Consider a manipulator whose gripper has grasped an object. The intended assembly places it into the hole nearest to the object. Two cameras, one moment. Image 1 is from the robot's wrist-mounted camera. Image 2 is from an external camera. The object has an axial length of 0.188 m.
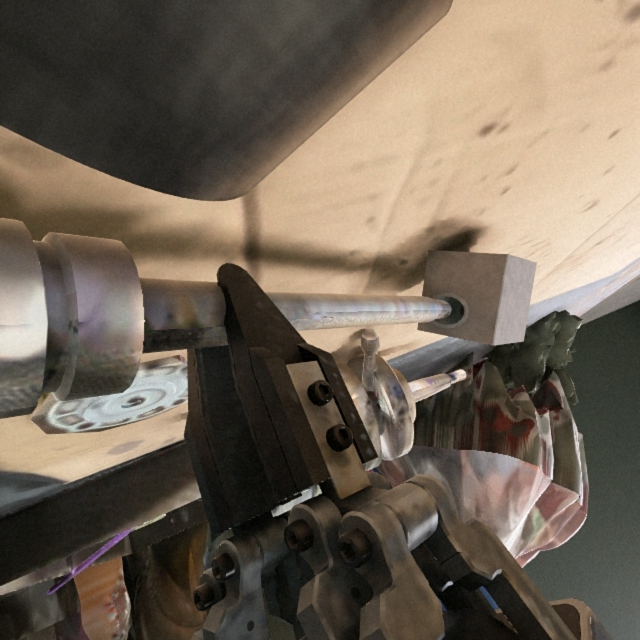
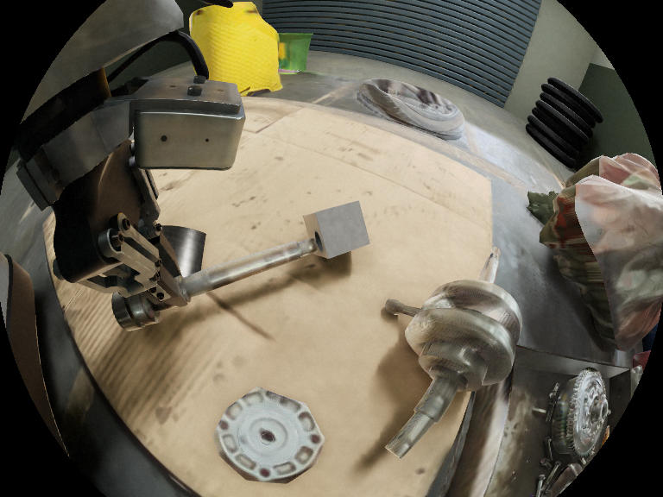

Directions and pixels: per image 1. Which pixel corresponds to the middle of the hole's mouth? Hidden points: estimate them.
[446, 310]
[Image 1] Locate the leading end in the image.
[439, 309]
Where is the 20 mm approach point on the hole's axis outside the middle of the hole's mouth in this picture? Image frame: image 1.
[425, 310]
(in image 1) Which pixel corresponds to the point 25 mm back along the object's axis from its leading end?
[413, 309]
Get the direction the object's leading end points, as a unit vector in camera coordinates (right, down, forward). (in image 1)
[0.68, -0.03, 0.74]
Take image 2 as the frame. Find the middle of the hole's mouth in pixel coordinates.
[318, 241]
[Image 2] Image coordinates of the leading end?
[315, 244]
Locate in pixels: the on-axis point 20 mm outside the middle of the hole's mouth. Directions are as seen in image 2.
[297, 248]
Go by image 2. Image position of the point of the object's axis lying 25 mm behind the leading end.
[288, 253]
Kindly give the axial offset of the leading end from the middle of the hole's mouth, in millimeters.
4
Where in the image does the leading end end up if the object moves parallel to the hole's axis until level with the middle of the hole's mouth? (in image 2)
[319, 243]
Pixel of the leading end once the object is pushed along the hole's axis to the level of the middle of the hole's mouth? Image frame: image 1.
[442, 309]
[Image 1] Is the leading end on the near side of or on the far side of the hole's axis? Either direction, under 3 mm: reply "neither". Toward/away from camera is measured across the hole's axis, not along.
neither
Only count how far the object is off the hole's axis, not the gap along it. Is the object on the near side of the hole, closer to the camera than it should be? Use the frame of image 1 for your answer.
No
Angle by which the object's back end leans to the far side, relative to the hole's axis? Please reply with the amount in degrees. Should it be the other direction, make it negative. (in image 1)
-0.9
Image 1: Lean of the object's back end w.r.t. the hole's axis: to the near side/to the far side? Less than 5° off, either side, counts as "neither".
neither
